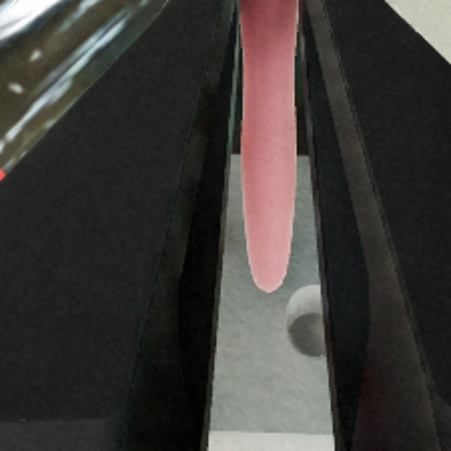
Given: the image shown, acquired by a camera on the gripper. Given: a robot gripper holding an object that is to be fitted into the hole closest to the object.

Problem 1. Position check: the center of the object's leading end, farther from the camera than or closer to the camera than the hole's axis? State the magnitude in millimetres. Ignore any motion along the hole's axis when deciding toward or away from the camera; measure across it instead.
2.7 mm farther

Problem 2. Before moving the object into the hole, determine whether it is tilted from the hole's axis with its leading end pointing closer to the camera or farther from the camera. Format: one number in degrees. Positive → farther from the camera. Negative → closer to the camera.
1.1
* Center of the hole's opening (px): (315, 319)
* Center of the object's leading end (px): (268, 285)
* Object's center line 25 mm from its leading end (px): (268, 218)
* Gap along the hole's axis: 7.4 mm
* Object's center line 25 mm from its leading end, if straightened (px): (267, 216)
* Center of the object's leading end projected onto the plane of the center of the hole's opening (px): (269, 304)
